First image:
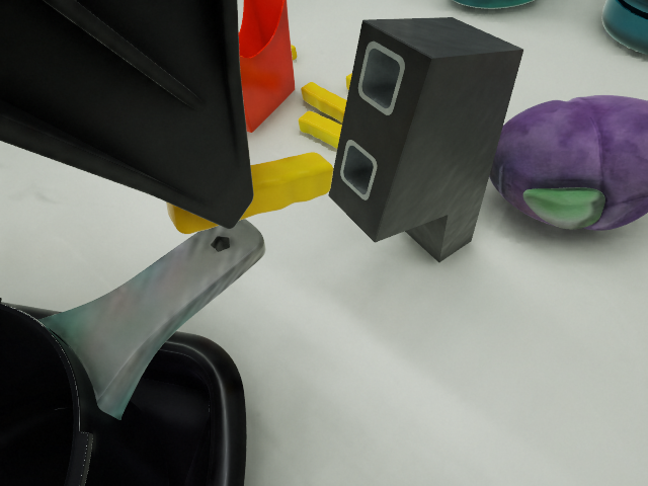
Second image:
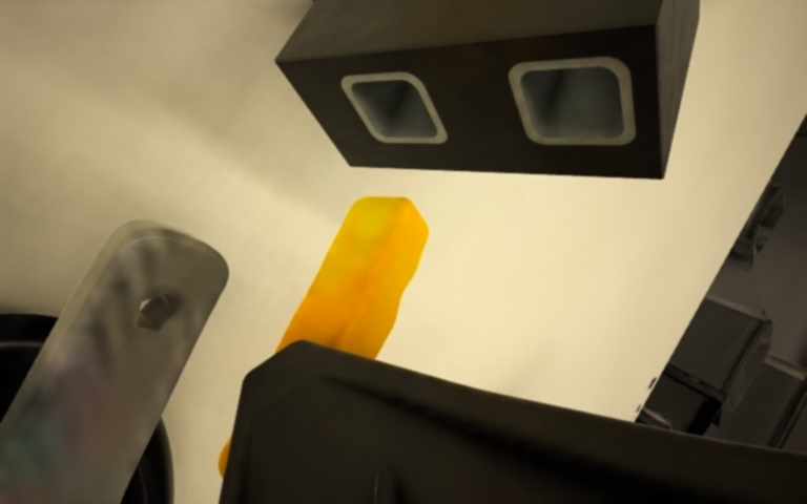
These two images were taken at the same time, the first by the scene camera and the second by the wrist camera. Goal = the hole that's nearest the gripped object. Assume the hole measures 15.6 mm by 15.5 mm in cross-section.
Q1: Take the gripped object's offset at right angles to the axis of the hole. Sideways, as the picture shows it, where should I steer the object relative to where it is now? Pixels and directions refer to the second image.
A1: Further left

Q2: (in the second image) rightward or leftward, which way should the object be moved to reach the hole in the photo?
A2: leftward

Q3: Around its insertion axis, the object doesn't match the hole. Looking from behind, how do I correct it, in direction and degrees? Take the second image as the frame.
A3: Clockwise by 3°

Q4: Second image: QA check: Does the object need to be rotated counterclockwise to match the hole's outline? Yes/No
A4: No

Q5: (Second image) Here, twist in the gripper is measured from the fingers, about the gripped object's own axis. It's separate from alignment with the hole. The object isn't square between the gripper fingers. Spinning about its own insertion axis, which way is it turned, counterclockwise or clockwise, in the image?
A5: clockwise
